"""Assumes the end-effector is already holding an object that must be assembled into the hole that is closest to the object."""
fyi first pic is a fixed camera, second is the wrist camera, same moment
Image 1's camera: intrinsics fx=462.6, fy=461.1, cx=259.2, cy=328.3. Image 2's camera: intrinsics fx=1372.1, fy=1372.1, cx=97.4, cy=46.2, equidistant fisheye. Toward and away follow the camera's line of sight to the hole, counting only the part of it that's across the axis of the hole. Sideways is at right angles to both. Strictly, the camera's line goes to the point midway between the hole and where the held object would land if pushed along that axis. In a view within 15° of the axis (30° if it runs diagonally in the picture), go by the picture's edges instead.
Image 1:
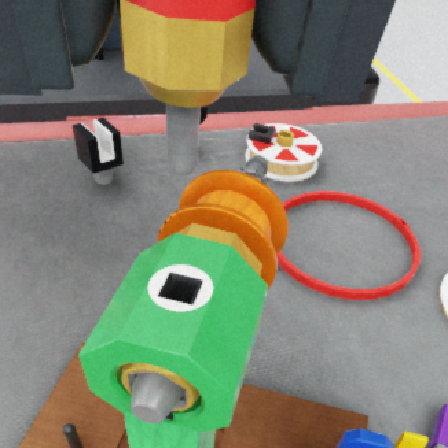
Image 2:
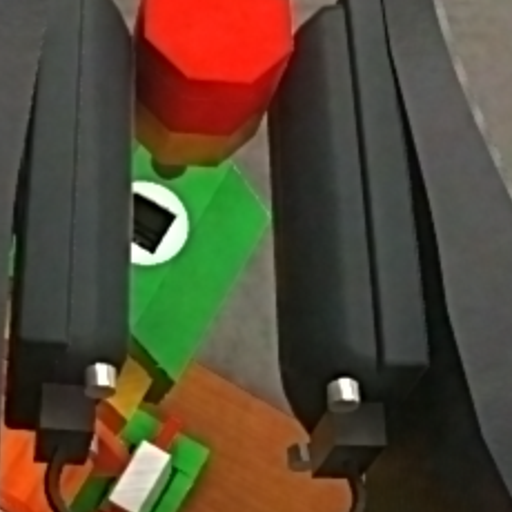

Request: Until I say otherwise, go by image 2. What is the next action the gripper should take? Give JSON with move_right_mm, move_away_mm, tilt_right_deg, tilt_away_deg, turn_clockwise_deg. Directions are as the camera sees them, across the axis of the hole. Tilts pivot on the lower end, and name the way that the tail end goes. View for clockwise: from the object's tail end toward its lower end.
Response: {"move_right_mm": 0.0, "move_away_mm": 2.8, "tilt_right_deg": 2, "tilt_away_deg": -1, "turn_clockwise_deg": 0}
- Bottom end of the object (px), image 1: (182, 170)
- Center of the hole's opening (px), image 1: (180, 287)
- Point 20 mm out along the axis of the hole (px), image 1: (179, 205)
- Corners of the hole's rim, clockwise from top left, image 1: (171, 272), (201, 280), (191, 303), (159, 294)
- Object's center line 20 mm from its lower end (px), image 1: (184, 37)
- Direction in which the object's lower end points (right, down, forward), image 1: [-0.15, 0.60, 0.79]
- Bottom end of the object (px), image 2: (167, 168)
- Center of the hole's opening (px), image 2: (144, 222)
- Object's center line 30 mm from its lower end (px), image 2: (207, 49)
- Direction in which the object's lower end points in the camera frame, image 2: [-0.11, 0.51, 0.85]
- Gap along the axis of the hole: 25 mm
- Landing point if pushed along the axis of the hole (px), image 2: (137, 238)
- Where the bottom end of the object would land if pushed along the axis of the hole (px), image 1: (183, 277)

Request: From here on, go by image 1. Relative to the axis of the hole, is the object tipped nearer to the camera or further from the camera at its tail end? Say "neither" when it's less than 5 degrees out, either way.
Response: neither

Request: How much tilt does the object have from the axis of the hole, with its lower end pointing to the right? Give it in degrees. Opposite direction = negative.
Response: -1
